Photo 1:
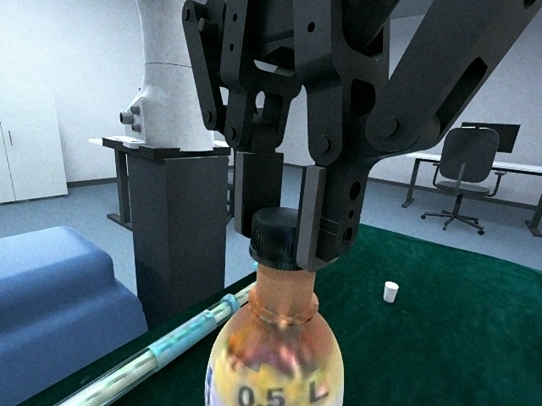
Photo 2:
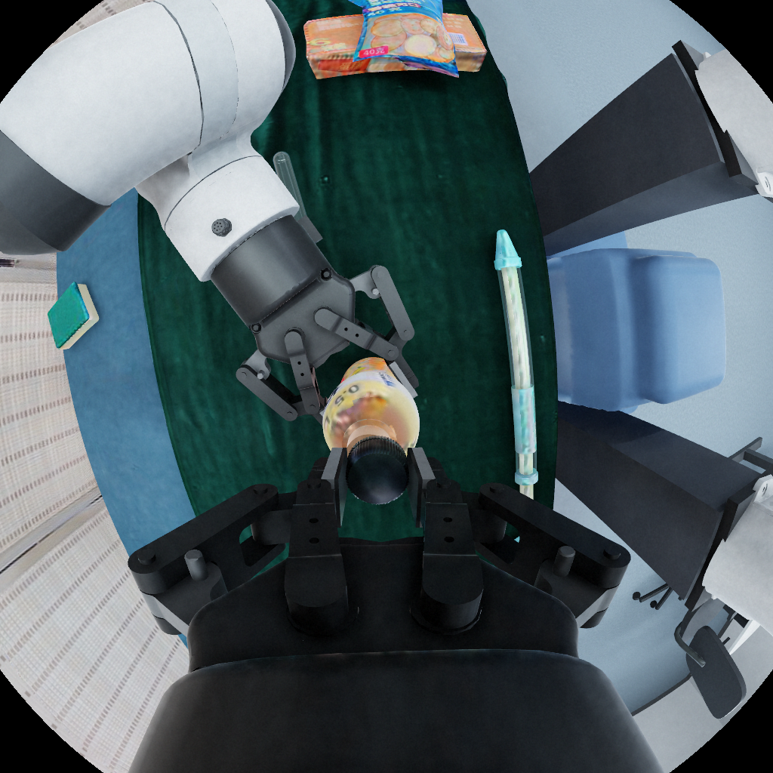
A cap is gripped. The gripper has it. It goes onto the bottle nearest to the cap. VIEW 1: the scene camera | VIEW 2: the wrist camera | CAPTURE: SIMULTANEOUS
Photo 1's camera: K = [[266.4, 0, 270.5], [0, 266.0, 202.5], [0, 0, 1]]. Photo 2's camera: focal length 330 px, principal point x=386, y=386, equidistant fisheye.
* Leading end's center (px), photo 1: x=283, y=253
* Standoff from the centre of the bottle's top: 4 mm
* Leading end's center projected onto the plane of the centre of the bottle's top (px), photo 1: x=282, y=260
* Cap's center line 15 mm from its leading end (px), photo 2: x=377, y=477
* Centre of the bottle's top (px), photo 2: x=369, y=457
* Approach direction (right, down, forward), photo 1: [-0.08, 0.96, 0.28]
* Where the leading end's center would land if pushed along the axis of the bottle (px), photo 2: x=377, y=460
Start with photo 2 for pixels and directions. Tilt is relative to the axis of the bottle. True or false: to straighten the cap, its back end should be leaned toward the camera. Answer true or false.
true
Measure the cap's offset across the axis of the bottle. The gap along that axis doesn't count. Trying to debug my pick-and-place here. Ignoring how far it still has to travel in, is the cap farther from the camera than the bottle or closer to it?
Farther
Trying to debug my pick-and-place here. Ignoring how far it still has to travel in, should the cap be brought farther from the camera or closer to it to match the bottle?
Closer
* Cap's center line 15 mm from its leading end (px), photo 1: x=287, y=220
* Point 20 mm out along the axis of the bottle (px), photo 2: x=368, y=474
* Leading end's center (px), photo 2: x=377, y=463
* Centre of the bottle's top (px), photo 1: x=286, y=265
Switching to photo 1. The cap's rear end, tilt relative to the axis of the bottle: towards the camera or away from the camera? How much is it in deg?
Away, 2°
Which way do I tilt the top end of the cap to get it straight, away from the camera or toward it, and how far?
Toward the camera, 2 degrees
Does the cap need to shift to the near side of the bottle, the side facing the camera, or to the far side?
near
